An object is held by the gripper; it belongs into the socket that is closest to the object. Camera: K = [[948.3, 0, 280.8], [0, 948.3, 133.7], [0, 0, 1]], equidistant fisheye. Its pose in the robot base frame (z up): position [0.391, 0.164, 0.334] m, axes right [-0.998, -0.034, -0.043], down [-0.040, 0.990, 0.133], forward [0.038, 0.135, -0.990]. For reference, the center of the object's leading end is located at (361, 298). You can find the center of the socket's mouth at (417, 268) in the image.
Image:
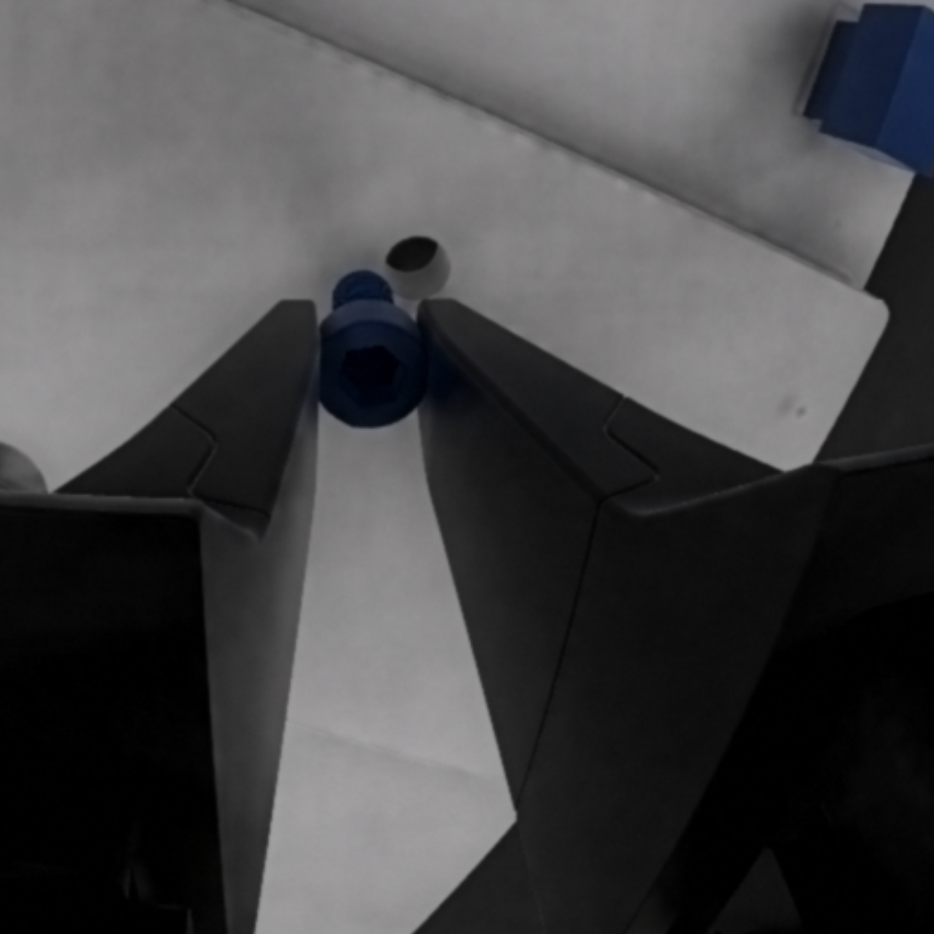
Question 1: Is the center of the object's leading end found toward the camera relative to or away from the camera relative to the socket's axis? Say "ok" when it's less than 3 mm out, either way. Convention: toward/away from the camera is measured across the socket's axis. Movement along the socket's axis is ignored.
ok
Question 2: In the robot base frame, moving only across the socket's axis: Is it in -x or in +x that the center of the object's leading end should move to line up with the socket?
-x
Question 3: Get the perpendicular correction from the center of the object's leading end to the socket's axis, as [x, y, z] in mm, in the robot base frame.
[-7.5, -3.6, 0.0]
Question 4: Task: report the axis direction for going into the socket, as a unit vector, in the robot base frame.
[0.00, 0.00, -1.00]
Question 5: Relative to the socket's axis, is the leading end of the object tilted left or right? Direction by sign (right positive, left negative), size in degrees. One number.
0
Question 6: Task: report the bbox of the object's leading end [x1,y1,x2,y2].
[331, 269, 391, 326]
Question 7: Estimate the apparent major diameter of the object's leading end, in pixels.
61 px
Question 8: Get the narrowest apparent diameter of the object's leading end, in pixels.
57 px
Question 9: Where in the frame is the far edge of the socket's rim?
(424, 299)
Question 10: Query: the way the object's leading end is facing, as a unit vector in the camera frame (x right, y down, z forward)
[0.04, -0.13, 0.99]
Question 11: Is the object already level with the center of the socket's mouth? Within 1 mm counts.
No
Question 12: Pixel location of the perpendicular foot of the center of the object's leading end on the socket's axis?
(419, 274)
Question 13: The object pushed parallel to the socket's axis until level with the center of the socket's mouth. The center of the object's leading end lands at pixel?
(361, 291)
